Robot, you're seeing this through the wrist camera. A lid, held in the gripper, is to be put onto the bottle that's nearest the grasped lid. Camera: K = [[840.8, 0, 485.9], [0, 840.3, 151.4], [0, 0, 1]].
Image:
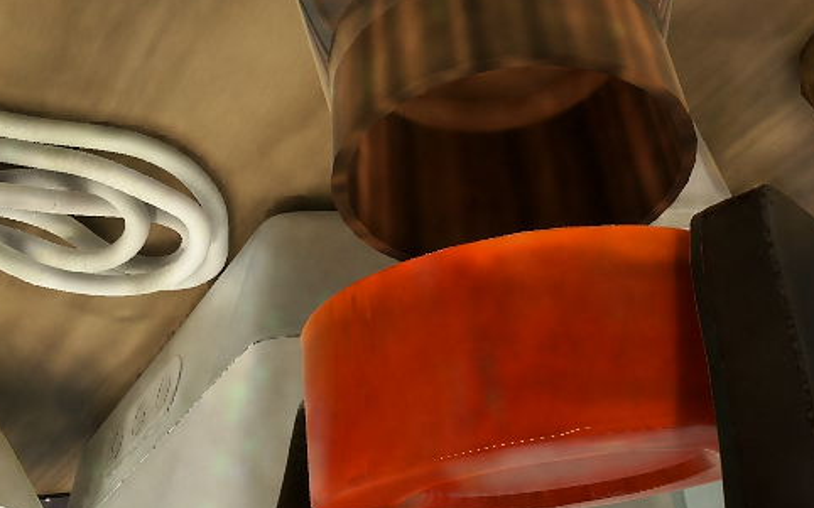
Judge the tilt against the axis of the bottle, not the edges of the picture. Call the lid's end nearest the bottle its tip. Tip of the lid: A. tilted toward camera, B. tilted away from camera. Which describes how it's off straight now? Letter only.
A

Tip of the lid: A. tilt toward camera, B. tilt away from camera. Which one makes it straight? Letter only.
B

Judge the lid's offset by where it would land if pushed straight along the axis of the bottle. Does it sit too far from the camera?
Yes.

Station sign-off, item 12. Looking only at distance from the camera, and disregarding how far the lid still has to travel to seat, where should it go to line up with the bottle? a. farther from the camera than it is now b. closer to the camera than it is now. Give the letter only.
b
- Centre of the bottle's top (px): (515, 182)
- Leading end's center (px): (534, 321)
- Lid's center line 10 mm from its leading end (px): (551, 426)
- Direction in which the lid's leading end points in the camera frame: [-0.12, -0.86, 0.49]
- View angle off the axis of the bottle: 54 deg
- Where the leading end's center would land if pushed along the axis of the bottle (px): (517, 210)
